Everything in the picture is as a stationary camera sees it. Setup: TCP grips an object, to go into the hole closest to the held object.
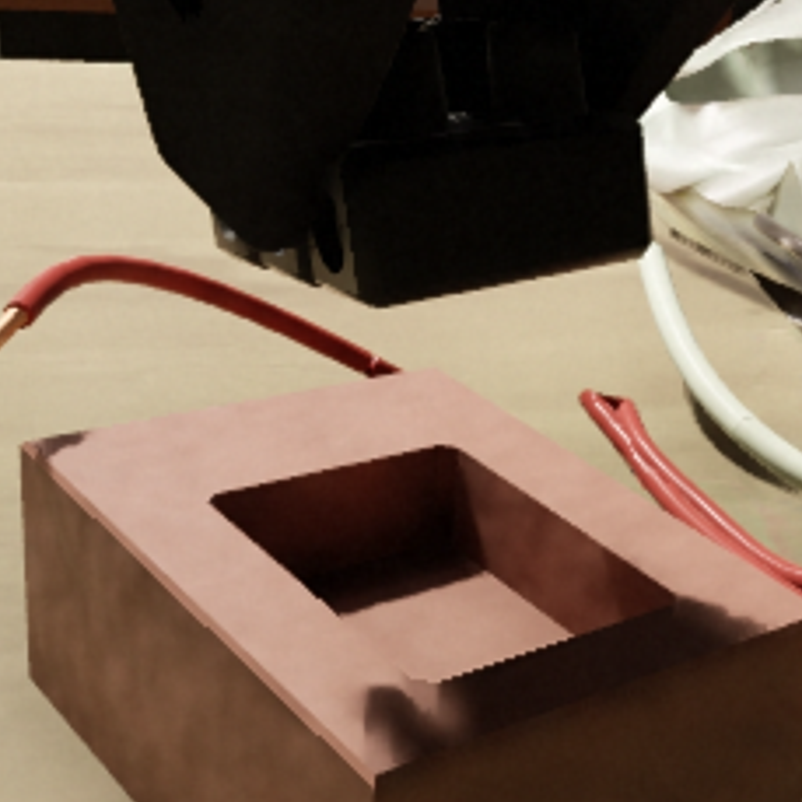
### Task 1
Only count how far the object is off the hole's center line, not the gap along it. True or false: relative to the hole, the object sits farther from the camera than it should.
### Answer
False
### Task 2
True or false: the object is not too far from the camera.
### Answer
True
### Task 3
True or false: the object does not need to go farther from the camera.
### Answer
False
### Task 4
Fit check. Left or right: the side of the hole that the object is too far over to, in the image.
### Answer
Left
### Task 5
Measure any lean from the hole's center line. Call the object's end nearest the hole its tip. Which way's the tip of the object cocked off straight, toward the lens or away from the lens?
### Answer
Toward
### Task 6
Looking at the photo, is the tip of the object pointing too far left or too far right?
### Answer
It's pointing too far right.
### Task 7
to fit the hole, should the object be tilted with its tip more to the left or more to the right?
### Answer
left
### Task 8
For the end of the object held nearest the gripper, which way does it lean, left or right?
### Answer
left
